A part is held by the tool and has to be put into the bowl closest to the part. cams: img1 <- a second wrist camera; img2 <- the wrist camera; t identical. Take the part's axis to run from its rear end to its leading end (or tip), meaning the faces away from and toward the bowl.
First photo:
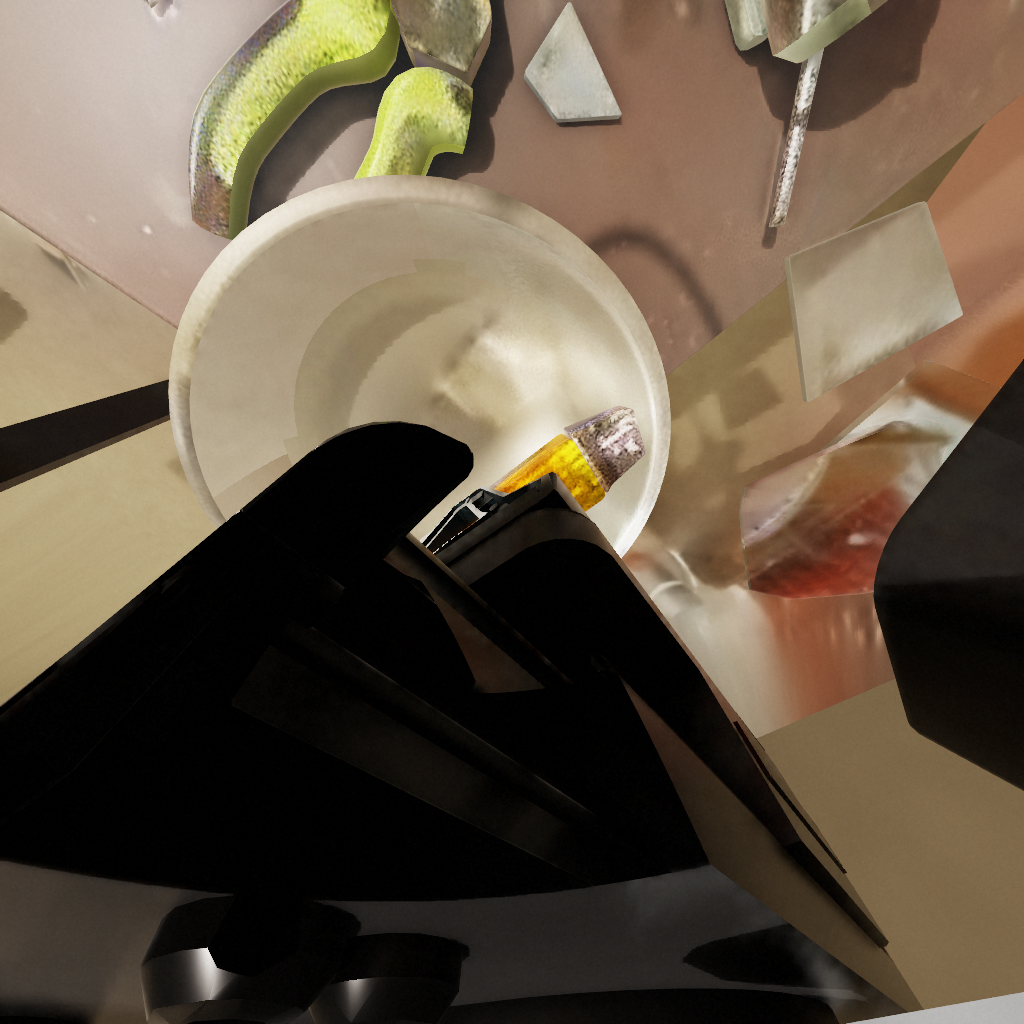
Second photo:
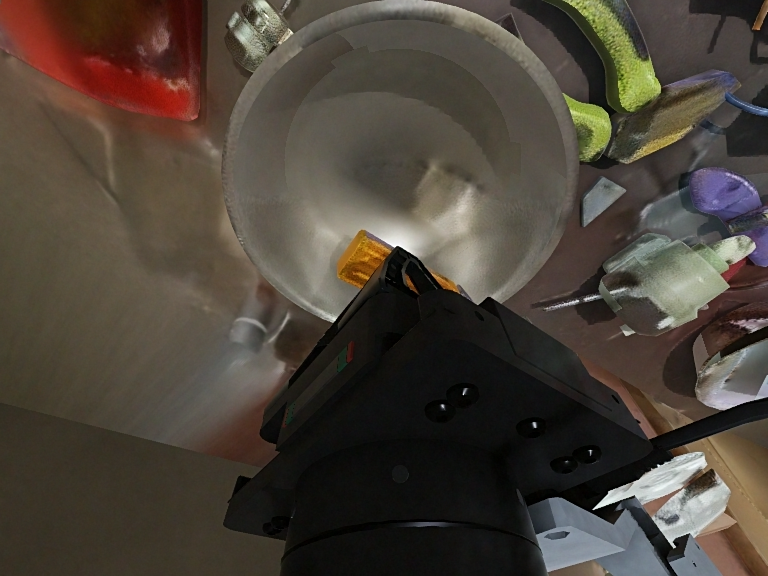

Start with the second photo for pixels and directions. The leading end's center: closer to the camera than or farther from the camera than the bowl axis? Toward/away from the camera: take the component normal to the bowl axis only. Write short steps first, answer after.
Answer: The second photo: leading end at (413,281), bowl at (396,223)
The first photo: leading end at (529,496), bowl at (445,485)
Let g be the gap along the axis, d the offset away from the second photo's camera, and s the offset to the right in the second photo
s ≈ 7.5 mm
In the second photo it looks 30.9 mm out along the axis: 0.49 g + 0.87 d - 0.04 s = 30.9
In the first photo it looks 29.1 mm across the axis (right is positive): 1.0 d + 0.03 s = 29.1
Solving: g = 12.4 mm, d = 28.9 mm
=> Farther
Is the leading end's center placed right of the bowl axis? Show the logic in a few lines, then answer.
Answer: Leading end at (413,281), bowl at (396,223)
Gap along the axis ≈ 12.4 mm
Pushed straight in, it lands at (412,267)
Its miss has a component of 14.0 px right
Scale that way ≈ 1.87 px/mm
Offset = 14.0 / 1.87 = 7.5 mm
=> Yes
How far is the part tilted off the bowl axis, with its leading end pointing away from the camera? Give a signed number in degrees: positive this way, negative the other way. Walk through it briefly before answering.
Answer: If it were straight, the part would be seen about 40° from end-on
It's seen about 39° from end-on
Its rear end leans 40 - 39 = 1° closer to the camera, so its leading end points farther from the camera
=> 1
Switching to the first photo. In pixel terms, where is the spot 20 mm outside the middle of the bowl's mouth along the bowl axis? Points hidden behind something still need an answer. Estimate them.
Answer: (441,514)
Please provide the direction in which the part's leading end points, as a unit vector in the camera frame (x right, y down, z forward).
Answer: [-0.11, -0.37, 0.92]
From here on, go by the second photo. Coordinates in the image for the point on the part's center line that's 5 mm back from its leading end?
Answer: (415,287)
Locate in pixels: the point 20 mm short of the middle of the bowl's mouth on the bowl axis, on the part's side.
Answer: (396,244)
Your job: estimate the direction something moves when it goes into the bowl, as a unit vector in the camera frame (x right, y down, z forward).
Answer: [0.03, -0.65, 0.76]
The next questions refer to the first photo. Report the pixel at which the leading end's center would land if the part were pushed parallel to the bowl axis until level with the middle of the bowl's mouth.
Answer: (525,480)
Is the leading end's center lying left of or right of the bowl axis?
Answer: Right
